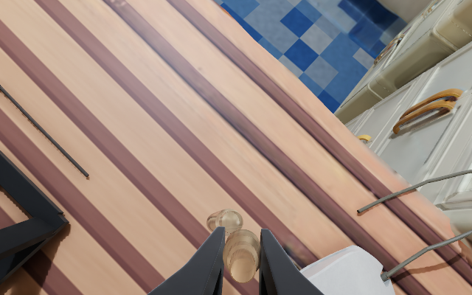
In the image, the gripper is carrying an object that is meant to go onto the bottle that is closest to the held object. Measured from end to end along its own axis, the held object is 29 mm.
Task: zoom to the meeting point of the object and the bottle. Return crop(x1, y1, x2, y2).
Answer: crop(180, 175, 300, 295)
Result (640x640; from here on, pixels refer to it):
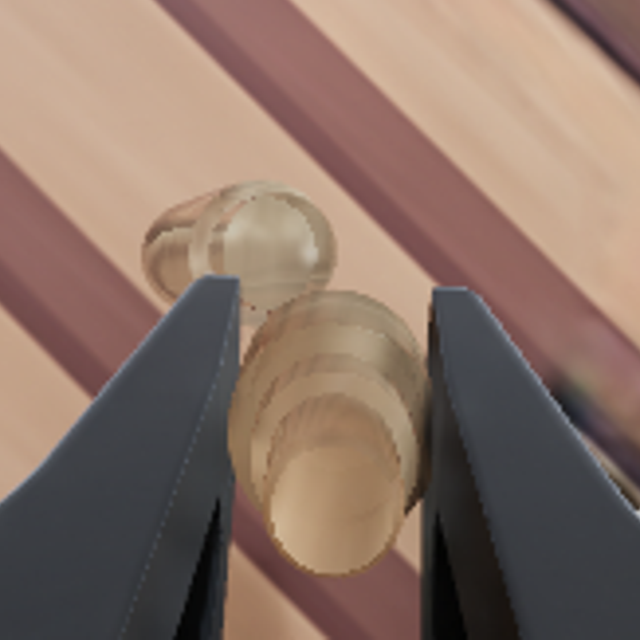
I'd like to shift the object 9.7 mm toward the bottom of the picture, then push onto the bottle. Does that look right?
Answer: No. That move goes the wrong way. Swing the object's back end 11.4° right and 8.6° toward the top of the picture, pivoting on its leading end. Shift the object 9.7 mm toward the top of the picture. Then push it straight on.
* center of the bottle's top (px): (280, 252)
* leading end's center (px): (334, 386)
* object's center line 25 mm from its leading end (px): (332, 488)
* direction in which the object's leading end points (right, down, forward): [0.03, 0.11, 0.99]
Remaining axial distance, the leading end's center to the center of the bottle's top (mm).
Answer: Unclear when looking along the axis: about 11 to 26 mm. A look from the side would help.
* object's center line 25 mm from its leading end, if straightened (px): (417, 418)
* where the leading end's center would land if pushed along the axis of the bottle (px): (282, 366)
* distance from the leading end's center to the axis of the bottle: 9.7 mm
